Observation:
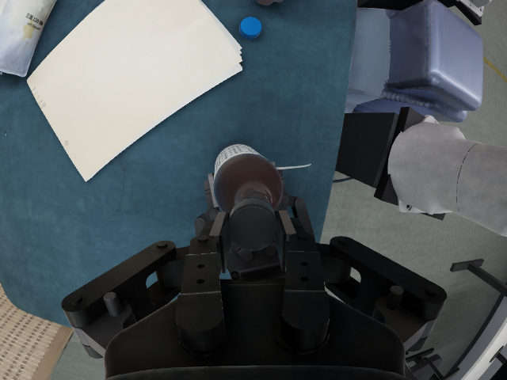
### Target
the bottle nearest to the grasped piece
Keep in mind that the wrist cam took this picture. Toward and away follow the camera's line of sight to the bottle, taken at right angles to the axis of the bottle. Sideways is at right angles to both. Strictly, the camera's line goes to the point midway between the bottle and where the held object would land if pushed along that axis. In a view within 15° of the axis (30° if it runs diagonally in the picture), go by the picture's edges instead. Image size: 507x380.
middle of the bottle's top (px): (256, 206)
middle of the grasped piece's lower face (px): (252, 218)
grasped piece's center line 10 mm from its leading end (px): (252, 223)
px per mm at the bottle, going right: 1.3
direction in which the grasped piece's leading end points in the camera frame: [0.00, -0.19, 0.98]
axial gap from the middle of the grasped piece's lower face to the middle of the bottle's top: 23.2 mm
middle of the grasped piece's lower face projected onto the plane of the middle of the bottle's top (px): (248, 207)

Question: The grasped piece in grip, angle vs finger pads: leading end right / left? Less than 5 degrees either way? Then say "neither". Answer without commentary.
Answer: neither

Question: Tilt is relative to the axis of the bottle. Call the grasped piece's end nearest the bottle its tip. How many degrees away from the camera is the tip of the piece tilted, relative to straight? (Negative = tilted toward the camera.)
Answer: 7°

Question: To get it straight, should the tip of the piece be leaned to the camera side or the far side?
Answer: Lean it 7° to the camera side.

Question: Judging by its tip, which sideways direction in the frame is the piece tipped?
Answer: Right

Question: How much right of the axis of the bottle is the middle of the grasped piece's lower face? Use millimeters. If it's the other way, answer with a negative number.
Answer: -5.9

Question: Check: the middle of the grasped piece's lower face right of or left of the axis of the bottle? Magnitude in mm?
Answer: 5.9 mm left
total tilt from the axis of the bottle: 9 degrees
